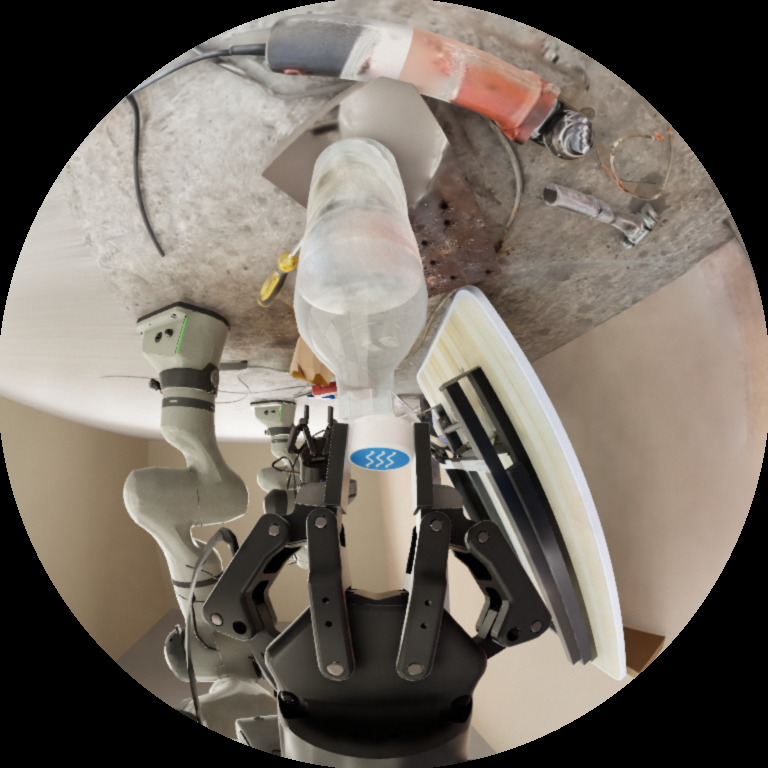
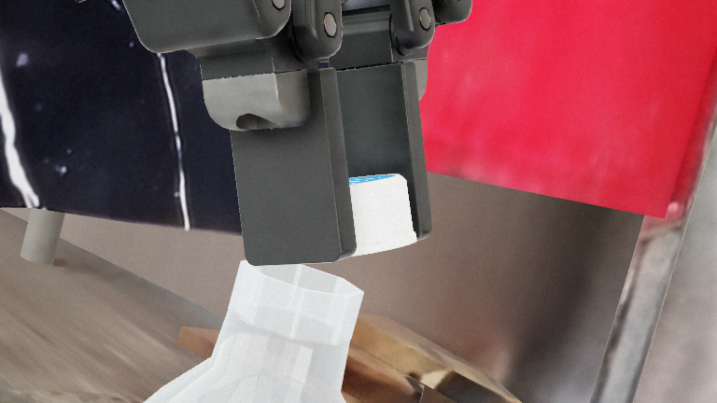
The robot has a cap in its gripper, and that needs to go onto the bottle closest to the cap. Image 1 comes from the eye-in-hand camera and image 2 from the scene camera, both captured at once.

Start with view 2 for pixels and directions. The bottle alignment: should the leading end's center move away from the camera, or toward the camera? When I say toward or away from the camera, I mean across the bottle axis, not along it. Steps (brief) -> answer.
View 2: leading end at (341, 250), bottle at (302, 276)
View 1: leading end at (381, 432), bottle at (367, 417)
Let g be the gap along the axis, d the offset away from view 2's camera, and s the offset to the right in view 2
s ≈ 6.3 mm
In view 2 it looks 7.4 mm out along the axis: 0.98 g + 0.19 d = 7.4
In view 1 it looks 5.7 mm across the axis (right is positive): 0.88 d + 0.47 s = 5.7
Solving: g = 6.9 mm, d = 3.1 mm
So: Toward

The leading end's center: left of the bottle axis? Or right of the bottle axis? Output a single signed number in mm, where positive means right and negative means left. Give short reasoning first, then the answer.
Leading end at (341, 250), bottle at (302, 276)
Gap along the axis ≈ 6.9 mm
Pushed straight on, it lands at (332, 282)
Its miss has a component of 30.6 px right
Scale that way ≈ 4.83 px/mm
Offset = 30.6 / 4.83 = 6.3 mm
So: 6.3

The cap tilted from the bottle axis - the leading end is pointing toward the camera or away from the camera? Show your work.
If it were straight, the cap would be seen about 80° from end-on
It's seen about 85° from end-on
Its back end leans 85 - 80 = 5° away from the camera, so its leading end points toward the camera
So: Toward

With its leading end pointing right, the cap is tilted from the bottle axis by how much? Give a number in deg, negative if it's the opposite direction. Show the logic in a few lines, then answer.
Leading end at (341, 250)
10 mm back along its center line: (334, 202)
If it were straight, that would be at (354, 204)
The difference has a component of 19.0 px left
At about 4.83 px/mm, that's 19.0 / 4.83 = 3.9 mm
Its back end leans asin(3.9 / 10) = 23° that way, so its leading end points right
So: 23

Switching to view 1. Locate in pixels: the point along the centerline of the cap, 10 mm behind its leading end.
(380, 451)

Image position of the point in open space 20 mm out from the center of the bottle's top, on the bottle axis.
(371, 461)

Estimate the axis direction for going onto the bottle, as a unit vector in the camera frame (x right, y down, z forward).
[-0.09, -0.96, 0.27]

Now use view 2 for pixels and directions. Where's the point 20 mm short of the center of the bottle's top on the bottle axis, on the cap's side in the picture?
(327, 184)

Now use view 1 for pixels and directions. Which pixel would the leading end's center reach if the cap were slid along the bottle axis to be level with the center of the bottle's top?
(379, 417)
